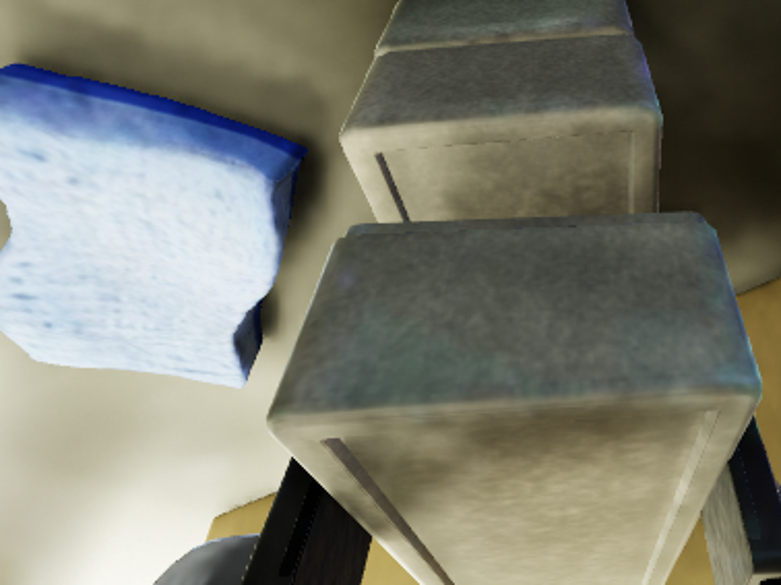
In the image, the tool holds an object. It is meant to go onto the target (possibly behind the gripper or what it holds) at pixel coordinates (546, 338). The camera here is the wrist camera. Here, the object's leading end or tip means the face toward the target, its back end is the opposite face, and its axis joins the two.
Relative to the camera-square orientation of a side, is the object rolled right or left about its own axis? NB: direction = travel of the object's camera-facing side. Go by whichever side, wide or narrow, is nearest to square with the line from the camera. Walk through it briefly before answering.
Across its leading end, its midline runs from (432, 418) to (661, 403)
Square to the camera, that would run from (431, 416) to (660, 405)
So it's rolled about 2° left
Answer: left

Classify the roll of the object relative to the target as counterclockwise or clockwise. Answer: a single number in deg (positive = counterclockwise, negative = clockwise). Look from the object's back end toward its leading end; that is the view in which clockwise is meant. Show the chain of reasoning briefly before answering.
Across its leading end, its midline runs from (432, 418) to (661, 403)
Matched to the target, that would run from (434, 421) to (661, 399)
So it's rolled about 4° clockwise
Answer: -4

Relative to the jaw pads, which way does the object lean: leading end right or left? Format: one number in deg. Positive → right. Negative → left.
-1

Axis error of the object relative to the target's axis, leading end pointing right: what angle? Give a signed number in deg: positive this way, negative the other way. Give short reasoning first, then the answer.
Leading end at (548, 410)
20 mm back along its center line: (549, 509)
If it were straight, that would be at (550, 508)
The difference has a component of 0.9 px left
At about 5.12 px/mm, that's 0.9 / 5.12 = 0.2 mm
Its back end leans asin(0.2 / 20) = 1° that way, so its leading end points right
Answer: 1

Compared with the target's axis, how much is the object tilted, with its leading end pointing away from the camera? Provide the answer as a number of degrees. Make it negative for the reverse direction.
-1

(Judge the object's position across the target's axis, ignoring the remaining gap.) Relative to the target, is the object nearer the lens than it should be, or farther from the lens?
Farther

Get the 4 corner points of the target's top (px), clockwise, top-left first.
(327, 128), (665, 100), (650, 438), (487, 456)

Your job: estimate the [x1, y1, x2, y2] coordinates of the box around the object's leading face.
[341, 206, 706, 508]

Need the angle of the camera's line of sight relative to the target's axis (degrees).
57°

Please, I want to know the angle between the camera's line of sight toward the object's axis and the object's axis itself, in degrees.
65°

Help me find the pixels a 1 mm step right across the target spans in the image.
4.2

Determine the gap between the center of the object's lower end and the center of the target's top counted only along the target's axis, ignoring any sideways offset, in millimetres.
16.2 mm

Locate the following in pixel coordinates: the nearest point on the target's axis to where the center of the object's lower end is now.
(547, 402)

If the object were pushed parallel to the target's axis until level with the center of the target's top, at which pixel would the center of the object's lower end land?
(548, 347)
